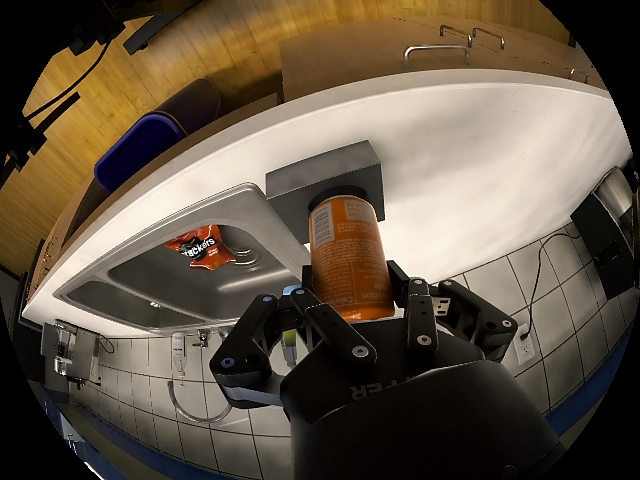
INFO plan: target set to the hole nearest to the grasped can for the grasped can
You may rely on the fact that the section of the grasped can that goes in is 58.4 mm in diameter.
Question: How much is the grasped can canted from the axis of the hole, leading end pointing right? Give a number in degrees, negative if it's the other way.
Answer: 6

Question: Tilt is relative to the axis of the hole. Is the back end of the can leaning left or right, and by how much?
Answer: Left, 6°
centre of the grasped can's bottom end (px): [341, 212]
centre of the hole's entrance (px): [339, 208]
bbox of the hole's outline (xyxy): [307, 184, 370, 227]
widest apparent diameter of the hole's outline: 65 px
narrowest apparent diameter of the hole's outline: 40 px
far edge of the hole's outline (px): [344, 225]
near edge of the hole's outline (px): [333, 186]
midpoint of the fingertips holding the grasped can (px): [348, 272]
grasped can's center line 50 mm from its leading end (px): [348, 263]
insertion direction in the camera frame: [-0.17, -0.84, 0.52]
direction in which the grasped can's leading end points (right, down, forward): [-0.06, -0.86, 0.51]
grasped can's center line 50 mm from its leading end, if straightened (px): [355, 262]
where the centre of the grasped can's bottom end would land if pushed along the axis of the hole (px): [340, 208]
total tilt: 6 deg
